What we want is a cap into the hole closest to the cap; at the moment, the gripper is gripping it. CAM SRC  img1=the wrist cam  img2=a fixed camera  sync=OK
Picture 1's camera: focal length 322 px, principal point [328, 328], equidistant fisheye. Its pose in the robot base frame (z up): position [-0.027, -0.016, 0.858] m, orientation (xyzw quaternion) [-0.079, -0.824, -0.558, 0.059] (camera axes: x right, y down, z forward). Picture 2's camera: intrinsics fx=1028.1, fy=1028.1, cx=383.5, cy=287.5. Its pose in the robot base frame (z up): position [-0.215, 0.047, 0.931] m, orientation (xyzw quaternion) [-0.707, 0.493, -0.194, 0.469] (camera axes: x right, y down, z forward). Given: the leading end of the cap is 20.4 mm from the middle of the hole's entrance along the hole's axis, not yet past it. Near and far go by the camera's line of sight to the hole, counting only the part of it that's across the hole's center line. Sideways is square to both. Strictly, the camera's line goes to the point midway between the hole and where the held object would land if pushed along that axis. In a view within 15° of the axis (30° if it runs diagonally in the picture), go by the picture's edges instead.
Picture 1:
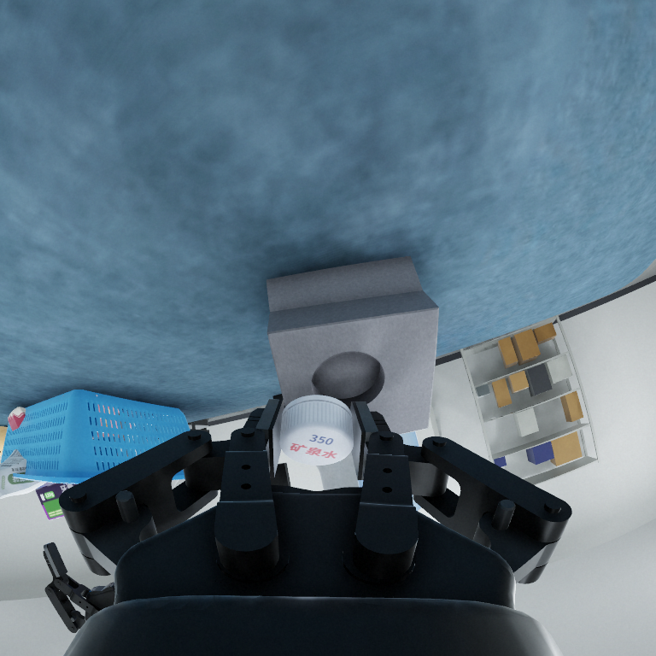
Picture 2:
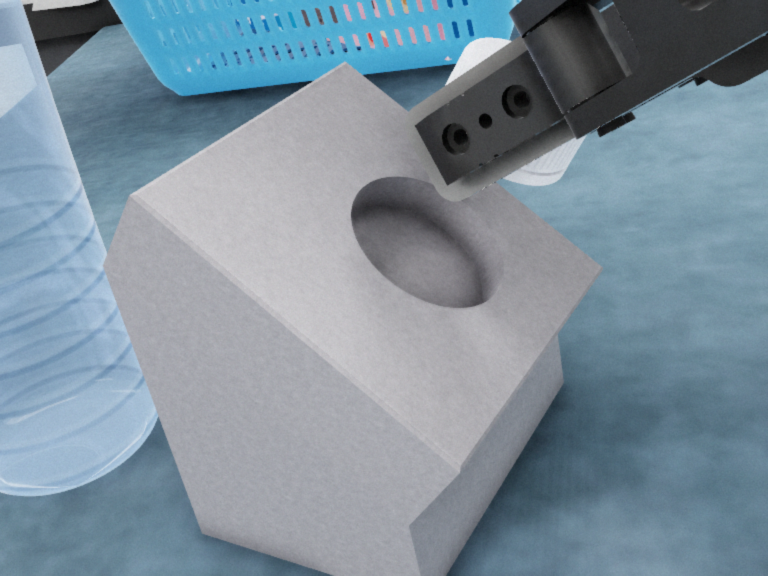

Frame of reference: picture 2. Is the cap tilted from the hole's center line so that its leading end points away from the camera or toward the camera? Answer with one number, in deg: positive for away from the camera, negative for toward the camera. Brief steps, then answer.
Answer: If it were straight, the cap would be seen about 58° from end-on
It's seen about 64° from end-on
Its rear end leans 64 - 58 = 6° away from the camera, so its leading end points toward the camera
Answer: -6
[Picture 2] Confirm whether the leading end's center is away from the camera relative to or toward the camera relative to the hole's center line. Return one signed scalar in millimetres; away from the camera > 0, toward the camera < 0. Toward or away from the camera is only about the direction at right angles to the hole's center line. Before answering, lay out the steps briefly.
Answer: Picture 2: leading end at [498, 139], hole at [429, 239]
Picture 1: leading end at [317, 418], hole at [348, 382]
Let g be the gap along the axis, d the offset away from picture 2's camera, and s the offset to the right in picture 2
s ≈ -0.1 mm
In picture 2 it looks 27.5 mm out along the axis: 0.78 g + 0.63 d = 27.5
In picture 1 it looks -18.5 mm across the axis (right is positive): -1.0 d = -18.5
Solving: g = 20.3 mm, d = 18.5 mm
Answer: 18.5
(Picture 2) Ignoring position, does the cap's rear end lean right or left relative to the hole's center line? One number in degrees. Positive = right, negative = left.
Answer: -5
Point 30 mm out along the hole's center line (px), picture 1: [358, 423]
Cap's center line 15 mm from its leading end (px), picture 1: [316, 444]
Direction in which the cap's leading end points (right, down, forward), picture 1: [-0.01, -0.56, 0.83]
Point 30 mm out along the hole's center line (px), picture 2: [494, 146]
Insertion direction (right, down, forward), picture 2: [-0.42, 0.61, 0.67]
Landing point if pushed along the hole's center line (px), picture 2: [456, 199]
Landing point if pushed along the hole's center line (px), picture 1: [314, 391]
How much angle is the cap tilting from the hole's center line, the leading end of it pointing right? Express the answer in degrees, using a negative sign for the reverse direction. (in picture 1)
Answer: 6
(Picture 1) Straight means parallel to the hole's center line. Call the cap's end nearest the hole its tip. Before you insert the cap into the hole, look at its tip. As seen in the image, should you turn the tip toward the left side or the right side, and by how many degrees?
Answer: The left side, 6 degrees
